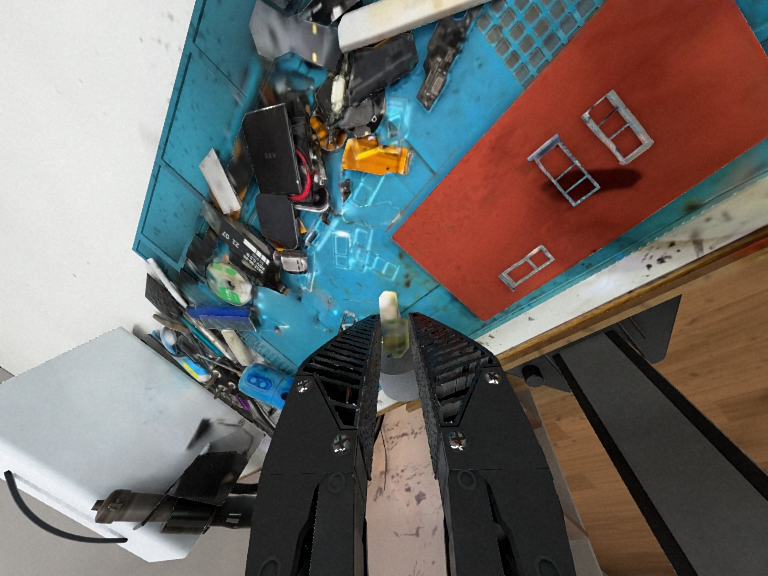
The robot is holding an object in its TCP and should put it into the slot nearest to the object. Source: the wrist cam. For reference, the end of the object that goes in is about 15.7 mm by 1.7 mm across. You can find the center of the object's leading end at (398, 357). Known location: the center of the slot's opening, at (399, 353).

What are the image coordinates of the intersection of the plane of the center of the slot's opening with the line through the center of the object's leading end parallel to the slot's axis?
(399, 358)
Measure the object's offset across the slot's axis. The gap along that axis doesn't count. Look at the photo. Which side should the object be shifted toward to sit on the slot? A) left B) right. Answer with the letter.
B
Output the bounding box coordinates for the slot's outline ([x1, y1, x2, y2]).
[387, 349, 412, 357]
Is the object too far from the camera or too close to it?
Too close to the camera, by 4.8 mm.
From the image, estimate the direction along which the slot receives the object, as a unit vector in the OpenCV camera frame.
[0.28, 0.88, 0.38]
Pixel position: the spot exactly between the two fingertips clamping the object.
(394, 318)
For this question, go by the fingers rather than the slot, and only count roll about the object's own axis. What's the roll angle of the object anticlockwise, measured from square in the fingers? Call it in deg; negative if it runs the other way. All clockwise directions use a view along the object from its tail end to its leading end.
4
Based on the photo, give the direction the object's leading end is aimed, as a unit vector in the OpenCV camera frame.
[0.20, 0.88, 0.43]
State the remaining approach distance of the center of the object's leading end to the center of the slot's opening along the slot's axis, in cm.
0.10 cm
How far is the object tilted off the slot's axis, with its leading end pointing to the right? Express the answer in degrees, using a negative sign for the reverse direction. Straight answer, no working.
-4
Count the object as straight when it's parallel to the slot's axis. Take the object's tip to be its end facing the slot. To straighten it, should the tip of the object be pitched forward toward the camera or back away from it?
The tip should be pitched forward toward the camera.
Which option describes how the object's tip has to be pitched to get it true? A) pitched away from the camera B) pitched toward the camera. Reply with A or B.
B
